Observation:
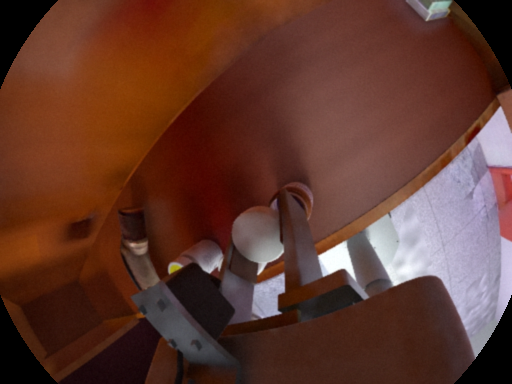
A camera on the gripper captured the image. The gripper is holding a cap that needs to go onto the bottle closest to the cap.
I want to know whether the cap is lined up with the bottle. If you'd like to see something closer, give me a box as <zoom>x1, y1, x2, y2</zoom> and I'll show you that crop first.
<zoom>190, 140, 330, 280</zoom>
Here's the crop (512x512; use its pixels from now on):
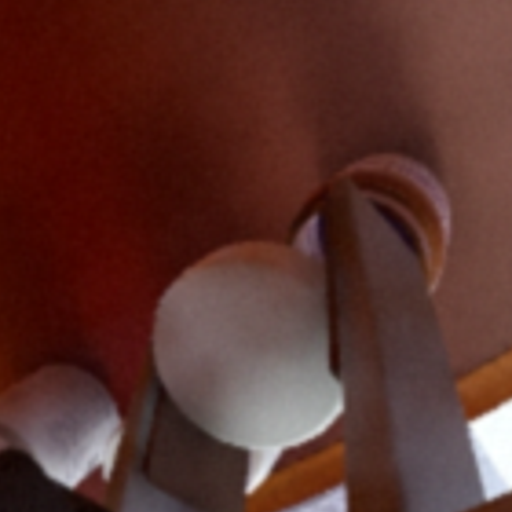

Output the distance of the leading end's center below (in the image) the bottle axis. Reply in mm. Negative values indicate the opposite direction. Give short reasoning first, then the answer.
Leading end at (265, 337), bottle at (353, 270)
Gap along the axis ≈ 22.9 mm
Pushed straight on, it lands at (295, 301)
Its miss has a component of 35.7 px toward the bottom of the picture
Scale that way ≈ 4.54 px/mm
Offset = 35.7 / 4.54 = 7.9 mm
So: 7.9

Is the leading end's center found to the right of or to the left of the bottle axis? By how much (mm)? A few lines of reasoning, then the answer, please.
Leading end at (265, 337), bottle at (353, 270)
Gap along the axis ≈ 22.9 mm
Pushed straight on, it lands at (295, 301)
Its miss has a component of 56.6 px to the left
Scale that way ≈ 4.65 px/mm
Offset = 56.6 / 4.65 = 12.2 mm
So: left, 12.2 mm

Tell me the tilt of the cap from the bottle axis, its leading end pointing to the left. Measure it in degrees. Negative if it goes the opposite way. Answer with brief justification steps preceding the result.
Leading end at (265, 337)
10 mm back along its center line: (247, 359)
If it were straight, that would be at (249, 356)
The difference has a component of 2.0 px to the left
At about 5.61 px/mm, that's 2.0 / 5.61 = 0.4 mm
Its tail end leans asin(0.4 / 10) = 2° that way, so its leading end points to the right
So: -2
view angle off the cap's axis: 30°
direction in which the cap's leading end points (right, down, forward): [0.35, -0.19, 0.92]
